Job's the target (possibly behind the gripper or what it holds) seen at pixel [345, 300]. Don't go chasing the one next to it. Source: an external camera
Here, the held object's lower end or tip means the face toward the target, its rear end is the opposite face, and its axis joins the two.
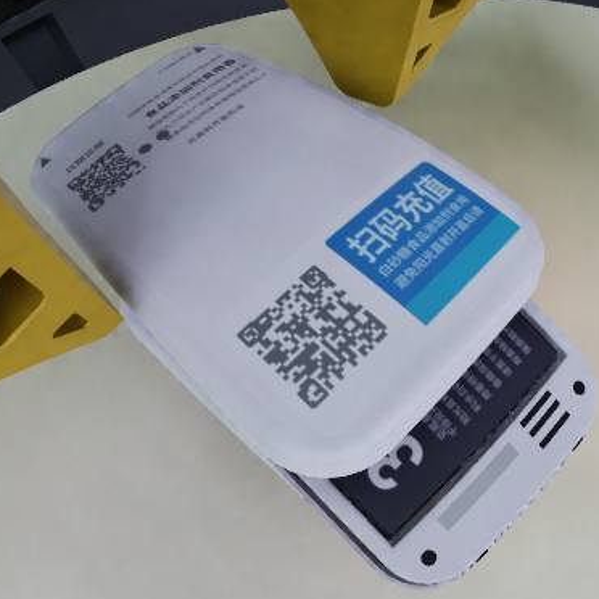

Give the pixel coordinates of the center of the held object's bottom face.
(240, 186)

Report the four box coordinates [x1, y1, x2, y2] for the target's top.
[134, 131, 562, 539]

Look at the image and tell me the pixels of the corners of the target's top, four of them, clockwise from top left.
(134, 267), (305, 131), (562, 351), (390, 539)

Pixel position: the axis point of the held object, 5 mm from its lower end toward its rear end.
(234, 168)

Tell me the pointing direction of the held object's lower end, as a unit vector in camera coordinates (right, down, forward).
[0.12, 0.25, 0.96]

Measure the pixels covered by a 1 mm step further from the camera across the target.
5.0

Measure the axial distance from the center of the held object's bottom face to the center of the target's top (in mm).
9 mm

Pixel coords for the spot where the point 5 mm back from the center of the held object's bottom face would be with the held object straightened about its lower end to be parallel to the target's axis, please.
(235, 170)

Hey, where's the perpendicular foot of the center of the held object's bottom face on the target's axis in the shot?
(346, 280)

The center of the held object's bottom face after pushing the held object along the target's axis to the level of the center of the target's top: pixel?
(248, 211)

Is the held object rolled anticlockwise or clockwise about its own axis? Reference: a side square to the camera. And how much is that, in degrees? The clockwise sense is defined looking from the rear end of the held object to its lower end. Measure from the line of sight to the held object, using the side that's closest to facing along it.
anticlockwise, 27°

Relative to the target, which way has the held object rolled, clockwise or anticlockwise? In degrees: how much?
anticlockwise, 1°

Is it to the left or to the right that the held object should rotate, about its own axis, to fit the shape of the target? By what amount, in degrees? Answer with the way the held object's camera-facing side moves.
left, 1°

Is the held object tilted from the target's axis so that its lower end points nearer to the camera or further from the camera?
nearer

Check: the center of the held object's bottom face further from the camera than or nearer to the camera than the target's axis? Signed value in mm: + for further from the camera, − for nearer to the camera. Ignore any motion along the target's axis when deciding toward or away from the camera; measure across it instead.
23

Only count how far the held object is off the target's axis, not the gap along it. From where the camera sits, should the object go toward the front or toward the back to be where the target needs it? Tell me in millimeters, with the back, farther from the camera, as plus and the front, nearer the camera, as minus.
-23 mm

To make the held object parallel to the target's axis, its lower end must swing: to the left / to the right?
left

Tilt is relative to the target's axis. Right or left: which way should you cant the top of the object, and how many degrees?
Right, 2 degrees
